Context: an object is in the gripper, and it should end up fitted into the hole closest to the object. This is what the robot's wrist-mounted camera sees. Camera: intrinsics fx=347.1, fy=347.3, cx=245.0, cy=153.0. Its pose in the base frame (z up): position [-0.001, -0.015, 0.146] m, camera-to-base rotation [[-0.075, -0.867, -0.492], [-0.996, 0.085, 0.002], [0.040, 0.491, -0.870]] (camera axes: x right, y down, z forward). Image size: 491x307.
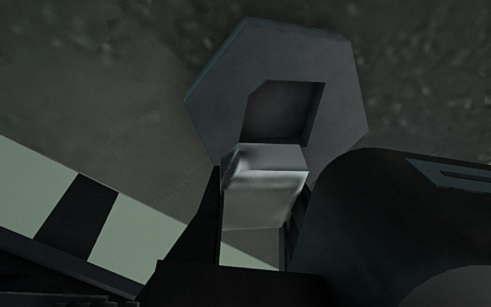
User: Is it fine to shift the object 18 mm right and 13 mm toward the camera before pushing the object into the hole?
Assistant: Not yet. Swing the object's rear end 3° toward the camera, pivoting on its leading end. Then make that move, and push it straight in.

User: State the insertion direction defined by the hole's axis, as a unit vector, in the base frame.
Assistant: [0.00, 0.00, -1.00]

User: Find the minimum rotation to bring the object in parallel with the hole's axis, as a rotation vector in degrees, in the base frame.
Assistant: [-1, 3, 0]

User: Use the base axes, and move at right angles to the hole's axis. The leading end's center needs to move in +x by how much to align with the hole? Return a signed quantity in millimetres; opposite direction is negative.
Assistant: 15
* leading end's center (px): (253, 177)
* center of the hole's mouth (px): (279, 117)
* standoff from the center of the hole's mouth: 29 mm
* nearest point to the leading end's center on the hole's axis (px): (287, 144)
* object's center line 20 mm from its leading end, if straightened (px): (256, 204)
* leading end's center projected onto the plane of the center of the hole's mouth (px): (249, 146)
